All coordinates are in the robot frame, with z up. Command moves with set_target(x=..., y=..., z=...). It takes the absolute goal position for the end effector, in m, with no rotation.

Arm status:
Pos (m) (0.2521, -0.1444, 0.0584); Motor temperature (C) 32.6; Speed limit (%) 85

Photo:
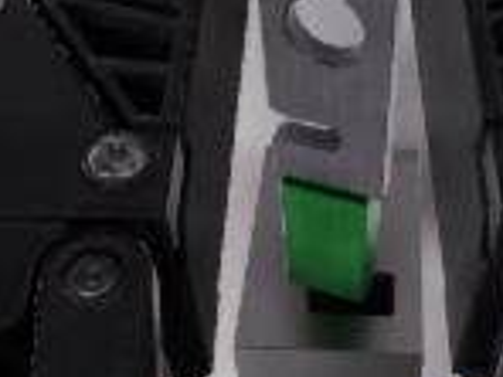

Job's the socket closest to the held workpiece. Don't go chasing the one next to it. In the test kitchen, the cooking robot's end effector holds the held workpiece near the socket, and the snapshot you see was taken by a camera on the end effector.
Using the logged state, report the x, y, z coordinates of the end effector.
(0.2521, -0.1444, 0.0584)
